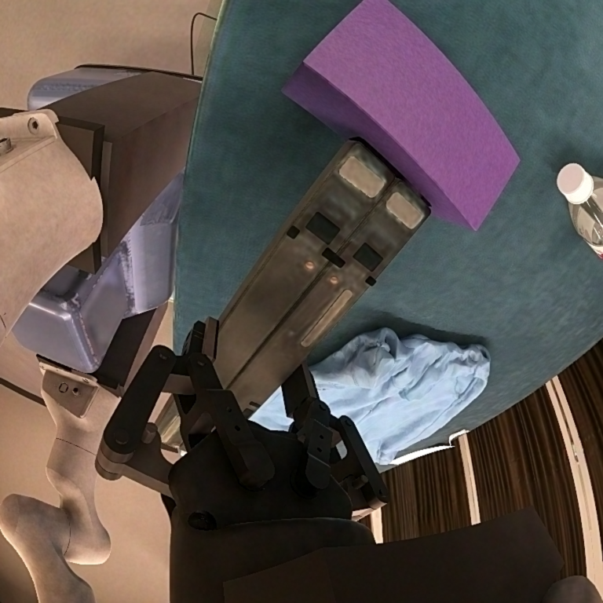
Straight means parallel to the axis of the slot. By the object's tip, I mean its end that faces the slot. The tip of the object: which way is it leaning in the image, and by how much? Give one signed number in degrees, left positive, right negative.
-3°
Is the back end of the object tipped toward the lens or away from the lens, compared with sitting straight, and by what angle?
Away from the lens, 8°
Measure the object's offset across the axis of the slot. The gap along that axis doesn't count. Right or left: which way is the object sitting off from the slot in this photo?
right
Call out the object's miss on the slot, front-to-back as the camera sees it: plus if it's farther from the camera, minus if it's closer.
-9.6 mm
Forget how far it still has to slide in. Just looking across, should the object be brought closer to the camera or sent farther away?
farther away
